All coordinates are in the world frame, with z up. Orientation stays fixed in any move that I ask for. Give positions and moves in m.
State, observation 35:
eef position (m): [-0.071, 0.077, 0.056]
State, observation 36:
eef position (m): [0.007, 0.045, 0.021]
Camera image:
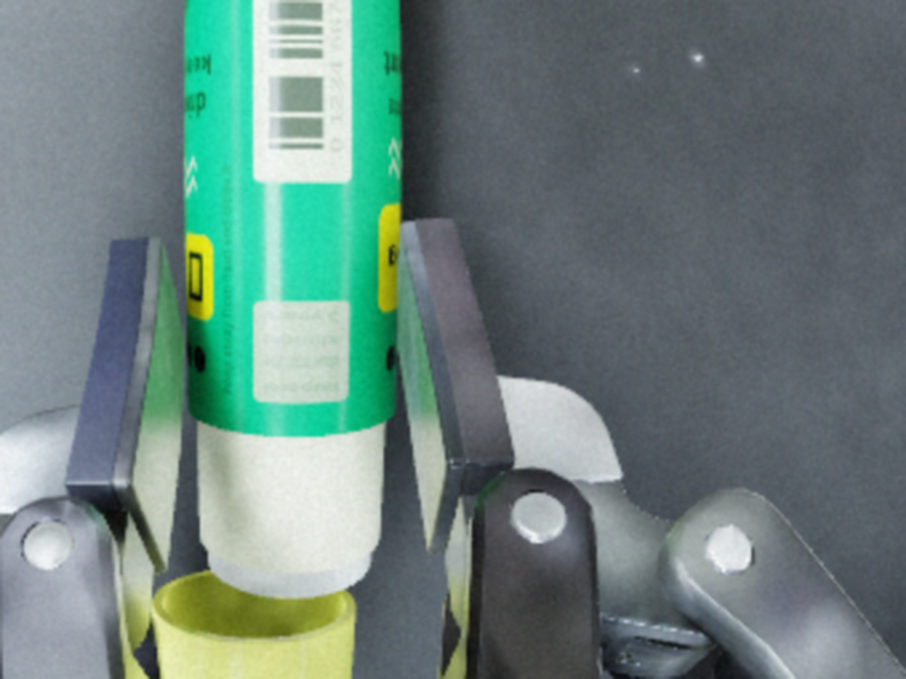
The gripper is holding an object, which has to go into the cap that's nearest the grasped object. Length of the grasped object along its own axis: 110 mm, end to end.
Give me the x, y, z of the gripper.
[0.007, 0.045, 0.021]

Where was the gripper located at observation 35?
[-0.071, 0.077, 0.056]
